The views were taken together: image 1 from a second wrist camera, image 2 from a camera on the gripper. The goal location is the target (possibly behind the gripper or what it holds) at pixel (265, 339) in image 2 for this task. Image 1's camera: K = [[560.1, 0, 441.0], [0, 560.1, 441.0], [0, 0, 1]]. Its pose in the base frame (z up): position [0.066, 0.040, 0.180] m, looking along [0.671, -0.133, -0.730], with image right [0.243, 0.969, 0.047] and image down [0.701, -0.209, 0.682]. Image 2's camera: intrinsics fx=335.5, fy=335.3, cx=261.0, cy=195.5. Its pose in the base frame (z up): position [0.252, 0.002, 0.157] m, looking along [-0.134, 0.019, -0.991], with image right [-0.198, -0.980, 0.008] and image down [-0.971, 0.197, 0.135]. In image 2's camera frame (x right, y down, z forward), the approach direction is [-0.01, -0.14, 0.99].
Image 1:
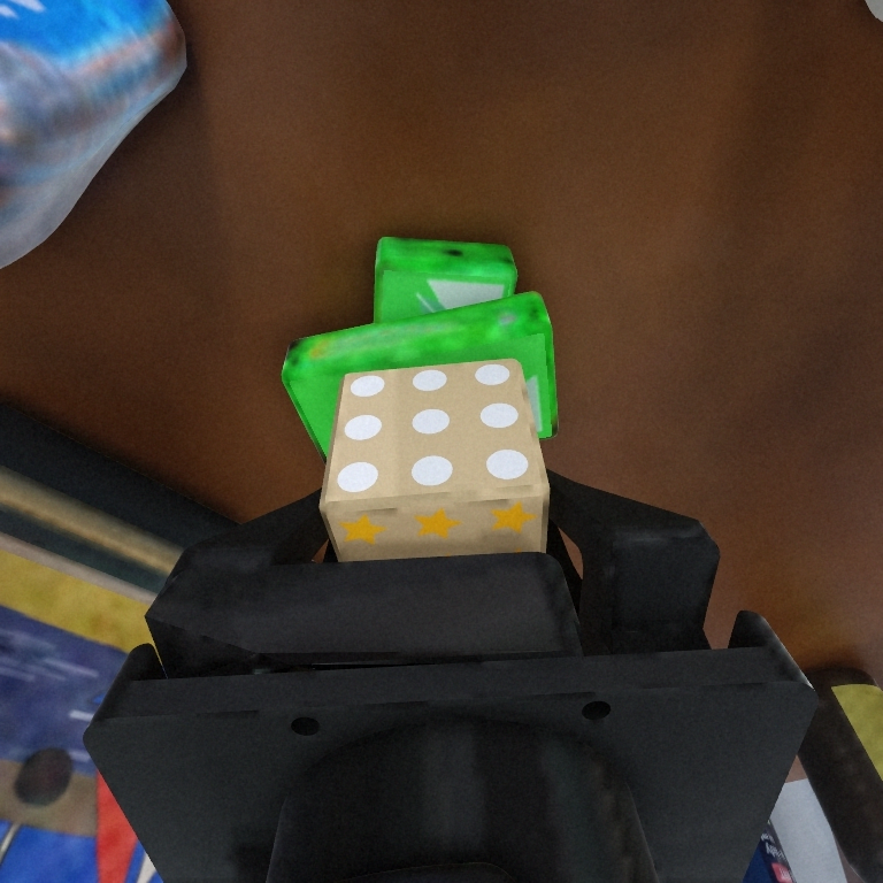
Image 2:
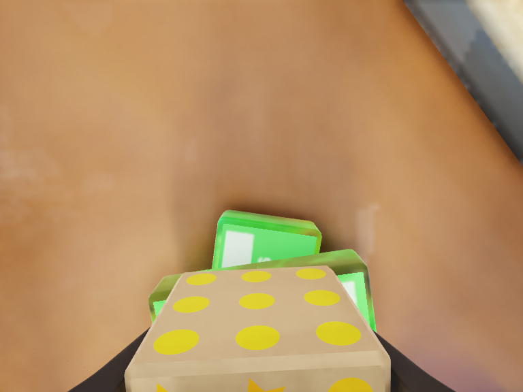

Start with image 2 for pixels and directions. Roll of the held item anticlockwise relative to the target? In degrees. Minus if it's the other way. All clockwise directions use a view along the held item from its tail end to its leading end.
-6
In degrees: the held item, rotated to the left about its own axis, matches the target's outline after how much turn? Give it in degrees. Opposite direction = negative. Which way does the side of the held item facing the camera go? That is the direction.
6
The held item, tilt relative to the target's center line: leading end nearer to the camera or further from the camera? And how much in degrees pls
0°
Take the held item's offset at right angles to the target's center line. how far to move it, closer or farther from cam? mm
farther, 3.5 mm
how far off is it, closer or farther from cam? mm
closer, 3.5 mm
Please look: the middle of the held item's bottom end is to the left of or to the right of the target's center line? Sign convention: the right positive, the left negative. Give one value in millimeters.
-2.5
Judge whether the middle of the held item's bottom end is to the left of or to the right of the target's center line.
Left
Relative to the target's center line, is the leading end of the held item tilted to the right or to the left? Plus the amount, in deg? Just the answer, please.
Left, 1°
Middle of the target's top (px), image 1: (428, 412)
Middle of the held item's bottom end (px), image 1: (437, 429)
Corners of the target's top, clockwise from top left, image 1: (282, 379), (549, 327), (558, 440), (331, 480)
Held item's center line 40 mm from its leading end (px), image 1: (441, 525)
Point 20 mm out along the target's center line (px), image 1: (430, 454)
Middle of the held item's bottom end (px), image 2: (259, 337)
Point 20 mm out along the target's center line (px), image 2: (267, 374)
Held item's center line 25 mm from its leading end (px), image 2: (260, 385)
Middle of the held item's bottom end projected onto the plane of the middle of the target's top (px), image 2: (259, 330)
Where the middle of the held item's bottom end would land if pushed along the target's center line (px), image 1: (437, 419)
